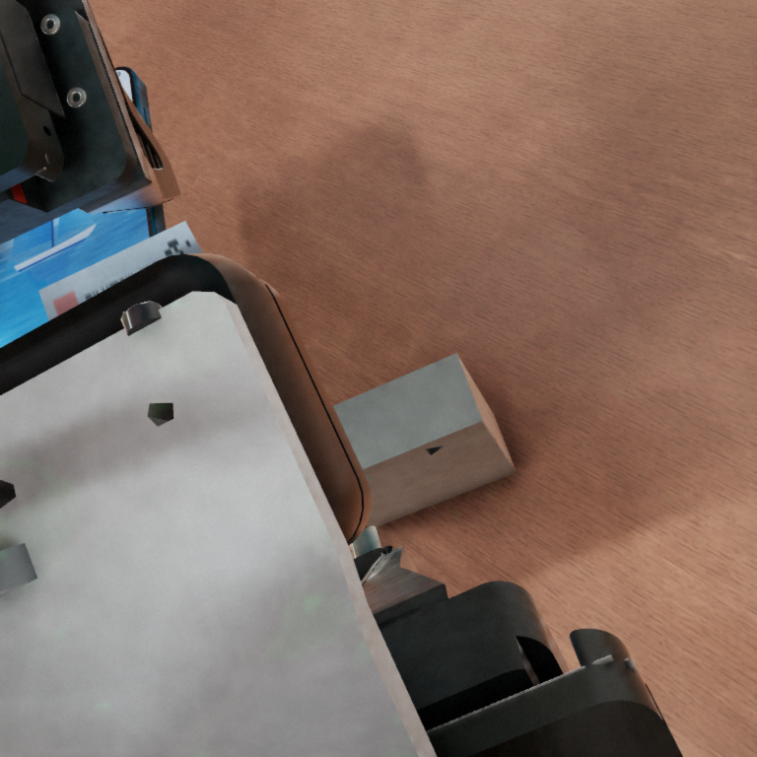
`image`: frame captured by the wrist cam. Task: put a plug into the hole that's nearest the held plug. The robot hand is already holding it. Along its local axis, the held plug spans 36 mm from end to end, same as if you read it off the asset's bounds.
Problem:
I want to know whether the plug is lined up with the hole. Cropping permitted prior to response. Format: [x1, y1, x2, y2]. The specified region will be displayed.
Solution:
[240, 420, 420, 600]
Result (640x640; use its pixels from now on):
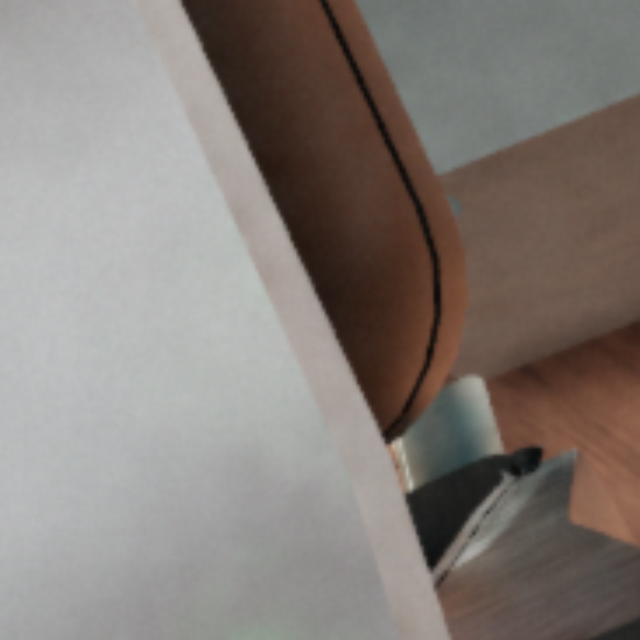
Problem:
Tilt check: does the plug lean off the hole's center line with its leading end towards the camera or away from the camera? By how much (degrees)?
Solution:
13 deg away
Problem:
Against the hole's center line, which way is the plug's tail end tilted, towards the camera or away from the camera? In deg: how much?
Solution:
13 deg towards
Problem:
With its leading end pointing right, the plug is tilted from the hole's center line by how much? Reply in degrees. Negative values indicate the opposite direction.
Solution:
0
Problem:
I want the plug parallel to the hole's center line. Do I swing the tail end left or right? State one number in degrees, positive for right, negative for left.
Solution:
0
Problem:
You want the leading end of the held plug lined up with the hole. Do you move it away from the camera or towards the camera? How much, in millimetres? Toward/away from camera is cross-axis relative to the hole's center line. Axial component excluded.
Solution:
2.3 mm away
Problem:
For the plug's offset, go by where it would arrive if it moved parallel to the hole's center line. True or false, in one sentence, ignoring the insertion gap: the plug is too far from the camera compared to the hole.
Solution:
False, it is not too far from the camera.
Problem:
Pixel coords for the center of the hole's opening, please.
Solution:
[391, 227]
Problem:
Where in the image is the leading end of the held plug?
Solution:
[434, 398]
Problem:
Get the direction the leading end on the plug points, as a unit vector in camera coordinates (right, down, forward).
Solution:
[-0.25, -0.72, 0.65]
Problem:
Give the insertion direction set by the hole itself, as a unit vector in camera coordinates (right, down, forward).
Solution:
[-0.27, -0.84, 0.47]
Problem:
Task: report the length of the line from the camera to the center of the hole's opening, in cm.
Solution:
21.8 cm
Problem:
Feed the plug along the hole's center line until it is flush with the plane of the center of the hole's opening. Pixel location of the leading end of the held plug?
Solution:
[385, 218]
